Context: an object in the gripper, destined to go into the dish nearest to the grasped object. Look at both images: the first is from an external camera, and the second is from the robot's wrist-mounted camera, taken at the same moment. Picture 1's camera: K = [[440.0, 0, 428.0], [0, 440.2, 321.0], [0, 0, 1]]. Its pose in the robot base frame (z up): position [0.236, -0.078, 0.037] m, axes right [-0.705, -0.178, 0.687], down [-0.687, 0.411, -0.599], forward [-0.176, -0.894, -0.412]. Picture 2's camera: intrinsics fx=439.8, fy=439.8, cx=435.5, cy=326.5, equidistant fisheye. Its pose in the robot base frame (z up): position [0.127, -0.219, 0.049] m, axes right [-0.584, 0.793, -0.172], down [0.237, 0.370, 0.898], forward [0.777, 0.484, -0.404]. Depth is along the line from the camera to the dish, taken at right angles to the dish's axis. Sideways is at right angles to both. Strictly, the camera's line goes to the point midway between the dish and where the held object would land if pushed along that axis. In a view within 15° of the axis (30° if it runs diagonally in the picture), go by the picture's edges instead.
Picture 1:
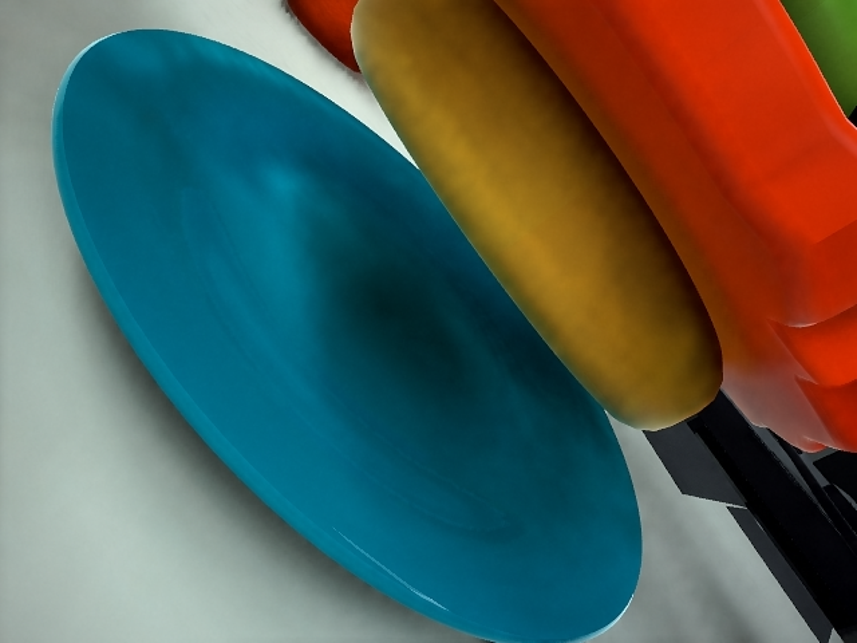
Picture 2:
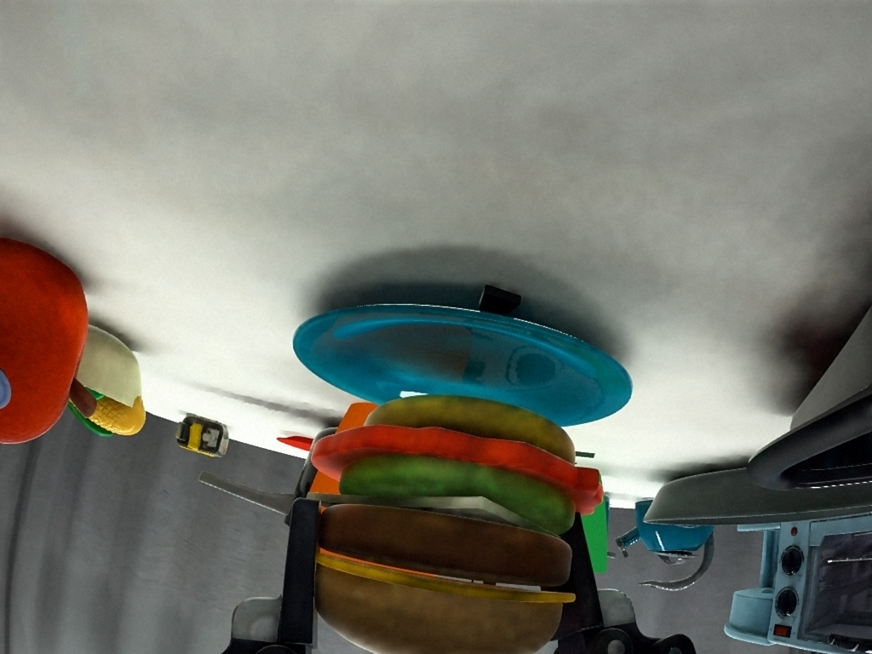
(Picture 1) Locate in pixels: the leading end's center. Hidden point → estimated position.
(495, 238)
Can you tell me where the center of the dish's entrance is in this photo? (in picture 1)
(438, 279)
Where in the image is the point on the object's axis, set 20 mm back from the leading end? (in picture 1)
(628, 141)
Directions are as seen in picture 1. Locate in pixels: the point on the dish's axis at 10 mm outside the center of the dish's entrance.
(484, 237)
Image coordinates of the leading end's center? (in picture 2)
(469, 434)
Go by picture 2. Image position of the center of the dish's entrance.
(458, 388)
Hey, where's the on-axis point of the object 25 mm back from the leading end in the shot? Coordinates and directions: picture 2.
(456, 518)
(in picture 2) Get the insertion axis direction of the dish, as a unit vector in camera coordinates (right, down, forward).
[0.17, -0.90, 0.40]
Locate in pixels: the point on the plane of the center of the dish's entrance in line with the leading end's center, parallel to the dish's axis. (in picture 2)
(475, 394)
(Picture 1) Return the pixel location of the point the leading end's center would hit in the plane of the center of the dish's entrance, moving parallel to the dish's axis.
(433, 294)
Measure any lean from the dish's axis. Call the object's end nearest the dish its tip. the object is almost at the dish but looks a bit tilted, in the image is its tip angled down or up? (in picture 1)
its tip is angled up.
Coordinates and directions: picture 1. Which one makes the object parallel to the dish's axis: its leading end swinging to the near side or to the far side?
far side
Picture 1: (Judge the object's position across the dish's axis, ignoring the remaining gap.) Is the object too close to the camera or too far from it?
Too close
